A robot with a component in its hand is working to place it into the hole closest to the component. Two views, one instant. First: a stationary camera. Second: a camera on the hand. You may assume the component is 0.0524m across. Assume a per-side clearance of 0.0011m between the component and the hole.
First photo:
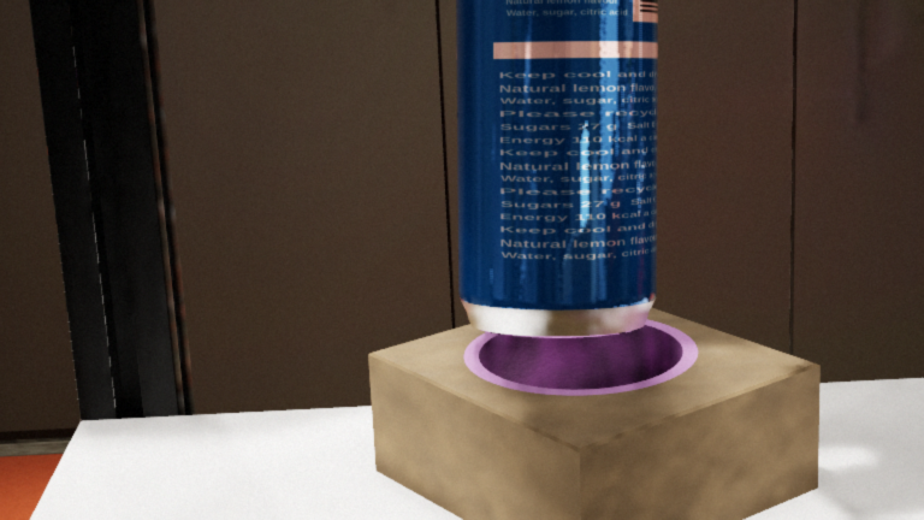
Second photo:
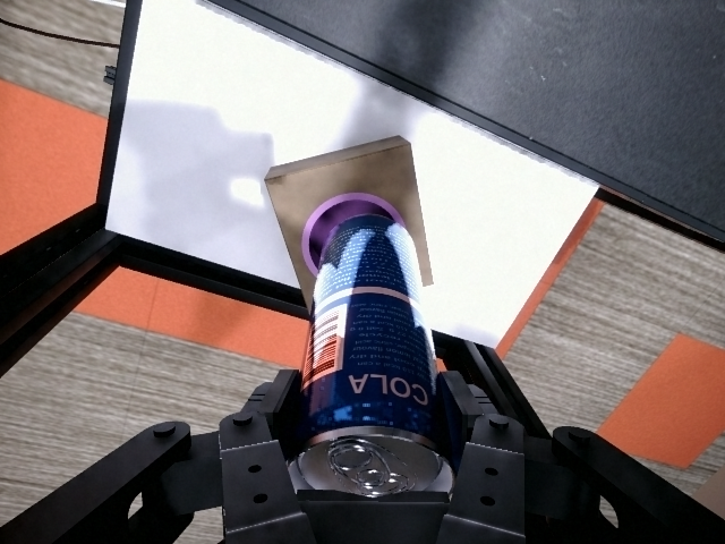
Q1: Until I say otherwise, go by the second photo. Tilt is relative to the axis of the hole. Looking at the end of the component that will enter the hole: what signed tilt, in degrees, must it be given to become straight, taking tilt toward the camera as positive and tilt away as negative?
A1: -7.6°

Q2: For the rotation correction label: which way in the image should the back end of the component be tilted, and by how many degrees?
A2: Right, 8.4°

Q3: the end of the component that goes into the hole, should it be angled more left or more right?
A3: left

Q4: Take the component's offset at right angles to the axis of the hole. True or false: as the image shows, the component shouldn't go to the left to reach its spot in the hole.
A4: False

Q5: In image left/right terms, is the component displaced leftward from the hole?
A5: No
